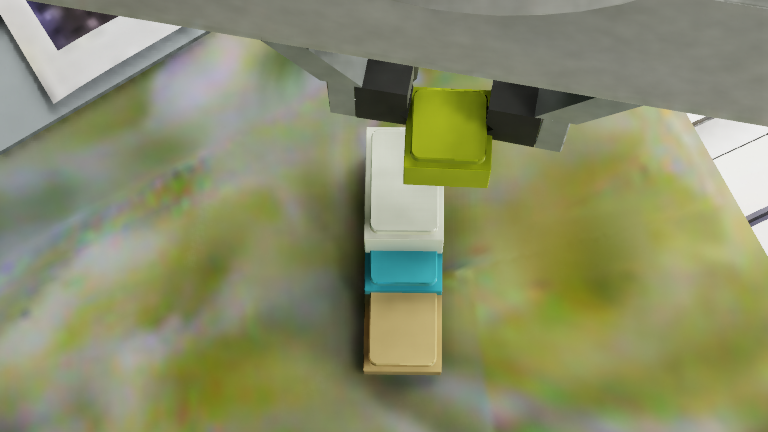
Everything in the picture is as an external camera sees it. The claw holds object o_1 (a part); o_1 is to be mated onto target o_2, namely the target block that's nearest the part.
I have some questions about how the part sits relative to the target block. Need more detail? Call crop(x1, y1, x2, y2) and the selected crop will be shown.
crop(310, 80, 540, 310)
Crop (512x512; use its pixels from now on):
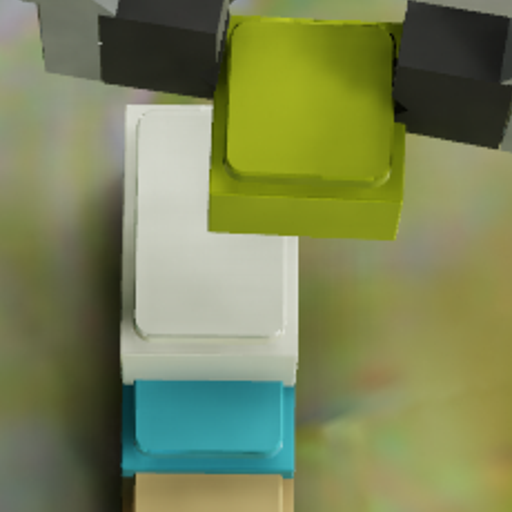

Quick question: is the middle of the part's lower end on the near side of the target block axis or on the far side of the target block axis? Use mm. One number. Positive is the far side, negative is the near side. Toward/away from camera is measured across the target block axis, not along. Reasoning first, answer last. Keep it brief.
Bottom at (304, 149), target block at (210, 221)
Gap along the axis ≈ 16.4 mm
Pushed straight on, it lands at (299, 213)
Its miss has a component of 12.4 px to the far side
Scale that way ≈ 10.58 px/mm
Offset = 12.4 / 10.58 = 1.2 mm
=> 1.2

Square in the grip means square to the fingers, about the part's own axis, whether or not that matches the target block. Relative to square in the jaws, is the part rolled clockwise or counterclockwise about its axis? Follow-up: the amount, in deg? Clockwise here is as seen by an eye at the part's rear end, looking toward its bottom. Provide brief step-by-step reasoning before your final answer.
Across its bottom, its midline runs from (211, 145) to (398, 153)
Square in the fingers, that would run from (212, 133) to (397, 165)
So it's rolled about 8° counterclockwise
=> Counterclockwise, 8 degrees
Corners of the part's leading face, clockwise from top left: (215, 58), (400, 66), (395, 241), (207, 233)
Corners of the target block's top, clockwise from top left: (135, 107), (287, 108), (286, 339), (131, 337)
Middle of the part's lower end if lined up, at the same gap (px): (211, 157)
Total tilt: 1 degree
